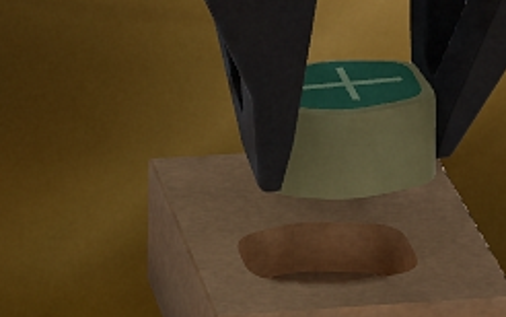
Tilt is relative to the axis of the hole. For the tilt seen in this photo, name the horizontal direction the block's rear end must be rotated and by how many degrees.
Right, 2°
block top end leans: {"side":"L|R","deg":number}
{"side":"L","deg":2}
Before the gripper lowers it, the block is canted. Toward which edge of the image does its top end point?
Left
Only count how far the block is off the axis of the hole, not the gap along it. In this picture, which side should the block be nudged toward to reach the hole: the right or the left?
It should be nudged toward the left.
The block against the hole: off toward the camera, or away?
away
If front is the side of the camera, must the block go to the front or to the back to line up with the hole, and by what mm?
To the front, 2.6 mm.
